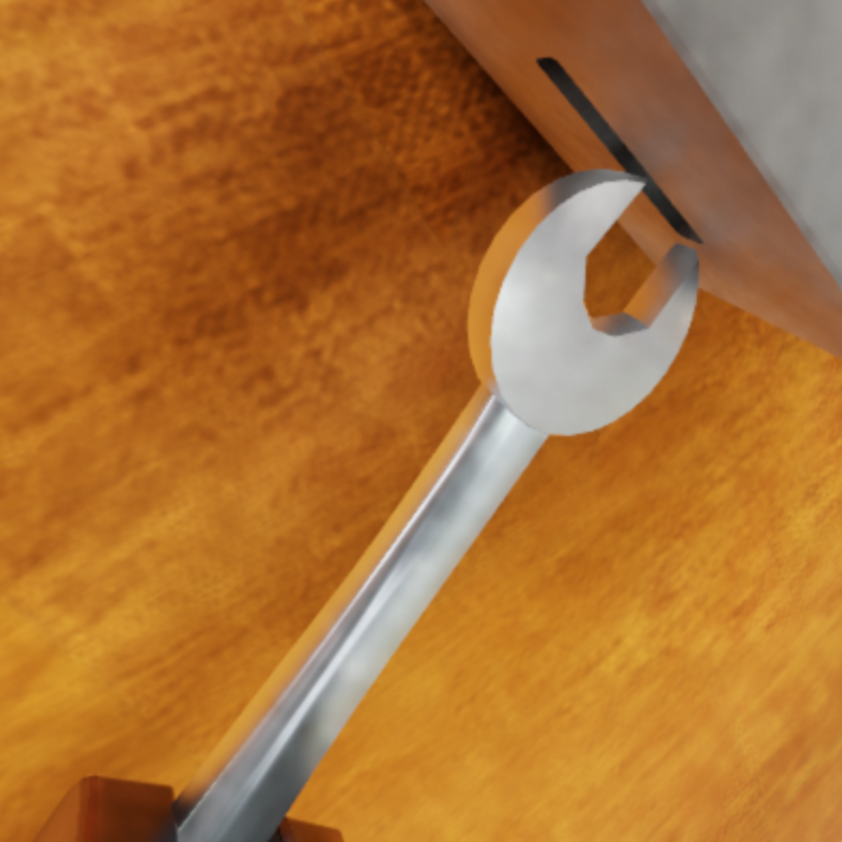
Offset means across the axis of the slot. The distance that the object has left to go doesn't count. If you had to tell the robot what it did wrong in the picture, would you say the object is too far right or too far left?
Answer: I'd say it's too far right.
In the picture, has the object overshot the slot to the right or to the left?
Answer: It has overshot to the right.
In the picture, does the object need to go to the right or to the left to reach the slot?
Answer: It needs to go to the left.
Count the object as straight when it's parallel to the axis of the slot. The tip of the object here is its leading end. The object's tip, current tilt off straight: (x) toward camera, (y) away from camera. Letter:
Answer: y
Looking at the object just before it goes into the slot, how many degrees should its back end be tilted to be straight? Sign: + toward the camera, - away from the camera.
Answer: -2°
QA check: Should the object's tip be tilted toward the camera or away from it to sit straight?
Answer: The tip should be tilted 2° toward the camera.
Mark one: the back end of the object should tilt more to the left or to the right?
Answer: left
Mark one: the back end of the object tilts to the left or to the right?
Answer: right
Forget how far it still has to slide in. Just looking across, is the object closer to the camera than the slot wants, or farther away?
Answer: farther away
